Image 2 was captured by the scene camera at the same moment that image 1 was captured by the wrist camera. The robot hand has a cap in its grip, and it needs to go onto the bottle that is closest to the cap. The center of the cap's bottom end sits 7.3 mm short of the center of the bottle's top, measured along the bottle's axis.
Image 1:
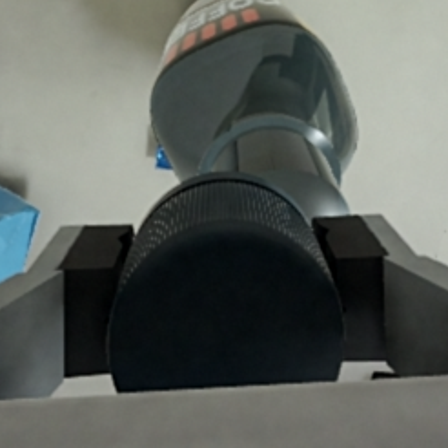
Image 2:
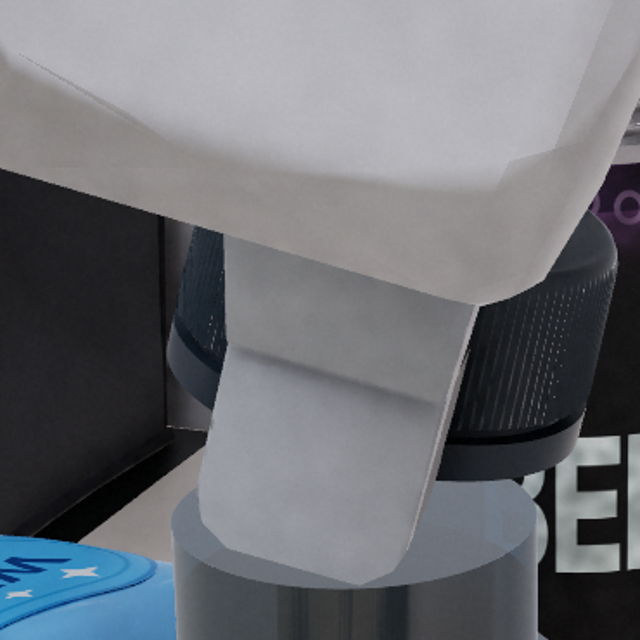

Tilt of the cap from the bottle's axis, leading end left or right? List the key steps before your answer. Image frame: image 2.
Leading end at (373, 387)
10 mm back along its center line: (396, 288)
If it were straight, that would be at (371, 285)
The difference has a component of 25.1 px right
At about 10.89 px/mm, that's 25.1 / 10.89 = 2.3 mm
Its rear end leans asin(2.3 / 10) = 13° that way, so its leading end points left
Answer: left
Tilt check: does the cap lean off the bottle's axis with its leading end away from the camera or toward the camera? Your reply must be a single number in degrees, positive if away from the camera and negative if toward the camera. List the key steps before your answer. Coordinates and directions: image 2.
If it were straight, the cap would be seen about 71° from end-on
It's seen about 69° from end-on
Its rear end leans 71 - 69 = 2° toward the camera, so its leading end points away from the camera
Answer: 2
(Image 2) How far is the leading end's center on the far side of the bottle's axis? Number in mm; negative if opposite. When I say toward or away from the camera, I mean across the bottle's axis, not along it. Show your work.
Image 2: leading end at (373, 387), bottle at (353, 514)
Image 1: leading end at (224, 266), bottle at (281, 233)
Let g be the gap along the axis, d the offset away from image 2's camera, and s the offset to the right in image 2
s ≈ 2.1 mm
In image 2 it looks 11.7 mm out along the axis: 0.93 g + 0.38 d = 11.7
In image 1 it looks -13.0 mm across the axis (right is positive): -1.0 d + 0.01 s = -13.0
Solving: g = 7.3 mm, d = 13.0 mm
Answer: 13.0
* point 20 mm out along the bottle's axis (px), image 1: (302, 324)
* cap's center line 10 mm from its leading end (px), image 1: (225, 303)
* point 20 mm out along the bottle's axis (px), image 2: (347, 300)
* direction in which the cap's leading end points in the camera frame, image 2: [-0.21, 0.92, 0.33]
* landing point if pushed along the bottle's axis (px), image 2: (375, 461)
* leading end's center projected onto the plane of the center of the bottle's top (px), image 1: (223, 237)
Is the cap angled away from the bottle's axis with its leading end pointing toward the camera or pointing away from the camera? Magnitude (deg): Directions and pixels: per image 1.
13° away
